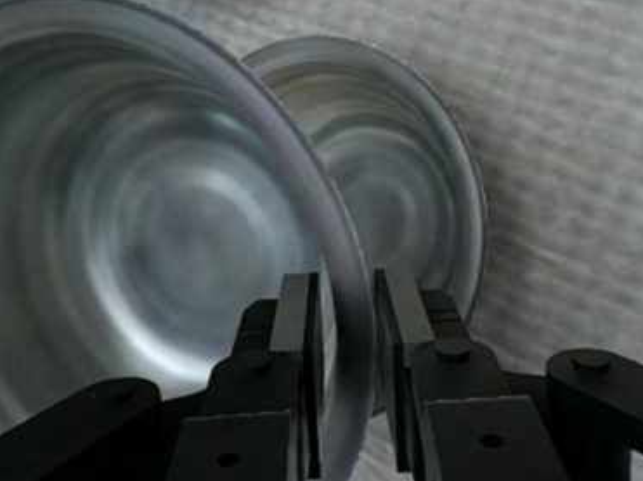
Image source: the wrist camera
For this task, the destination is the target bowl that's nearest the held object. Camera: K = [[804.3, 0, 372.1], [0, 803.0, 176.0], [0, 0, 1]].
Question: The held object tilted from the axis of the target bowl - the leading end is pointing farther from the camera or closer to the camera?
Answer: Farther

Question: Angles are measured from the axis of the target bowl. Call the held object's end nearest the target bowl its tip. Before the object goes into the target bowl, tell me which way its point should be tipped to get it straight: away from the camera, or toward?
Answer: Toward

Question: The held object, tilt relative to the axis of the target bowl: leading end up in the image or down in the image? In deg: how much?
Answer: Up, 12.5°

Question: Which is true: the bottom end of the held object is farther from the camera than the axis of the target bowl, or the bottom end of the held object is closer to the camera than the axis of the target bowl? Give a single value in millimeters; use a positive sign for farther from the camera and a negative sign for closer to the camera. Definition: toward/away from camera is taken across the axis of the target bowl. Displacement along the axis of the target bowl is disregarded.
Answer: -11.4

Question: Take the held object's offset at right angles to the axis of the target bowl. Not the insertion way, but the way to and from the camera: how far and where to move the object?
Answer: 11.4 mm farther from the camera
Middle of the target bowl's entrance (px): (304, 228)
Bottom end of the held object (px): (203, 248)
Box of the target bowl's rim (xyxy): [174, 57, 465, 402]
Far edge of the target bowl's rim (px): (174, 241)
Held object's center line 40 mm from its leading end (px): (102, 299)
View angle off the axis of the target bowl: 33.9°
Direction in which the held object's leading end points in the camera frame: [0.37, -0.20, 0.91]
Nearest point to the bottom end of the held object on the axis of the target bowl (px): (170, 240)
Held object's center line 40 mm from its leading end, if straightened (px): (83, 261)
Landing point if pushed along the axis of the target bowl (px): (333, 235)
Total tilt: 13.7°
